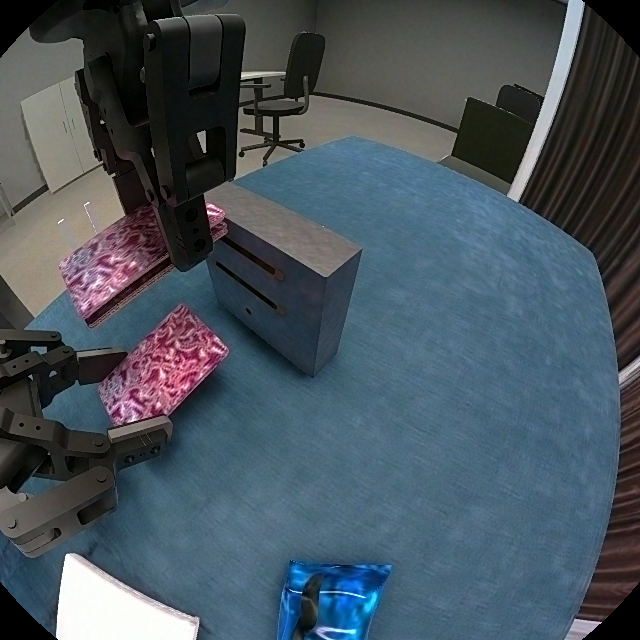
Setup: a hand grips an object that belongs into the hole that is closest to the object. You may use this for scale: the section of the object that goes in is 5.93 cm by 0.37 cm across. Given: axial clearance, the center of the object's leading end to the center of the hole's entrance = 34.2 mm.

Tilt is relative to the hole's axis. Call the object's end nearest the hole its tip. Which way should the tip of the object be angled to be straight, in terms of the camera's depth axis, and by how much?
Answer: Away from the camera, 8.7°

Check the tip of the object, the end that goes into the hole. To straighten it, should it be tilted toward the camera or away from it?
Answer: Away from it

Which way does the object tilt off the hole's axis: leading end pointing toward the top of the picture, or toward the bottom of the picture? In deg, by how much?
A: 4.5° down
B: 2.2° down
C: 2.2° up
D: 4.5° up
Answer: D

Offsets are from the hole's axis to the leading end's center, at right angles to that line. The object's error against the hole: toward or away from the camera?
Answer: Away

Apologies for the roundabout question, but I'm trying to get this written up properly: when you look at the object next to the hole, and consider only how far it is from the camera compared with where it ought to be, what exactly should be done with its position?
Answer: Move it closer to the camera
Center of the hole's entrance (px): (243, 283)
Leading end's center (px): (204, 323)
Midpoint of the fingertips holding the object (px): (140, 393)
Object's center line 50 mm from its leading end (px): (147, 379)
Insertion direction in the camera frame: [0.63, -0.59, 0.50]
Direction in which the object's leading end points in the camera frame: [0.66, -0.67, 0.35]
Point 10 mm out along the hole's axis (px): (231, 291)
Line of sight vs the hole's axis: 67.2°
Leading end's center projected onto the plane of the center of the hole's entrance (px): (244, 292)
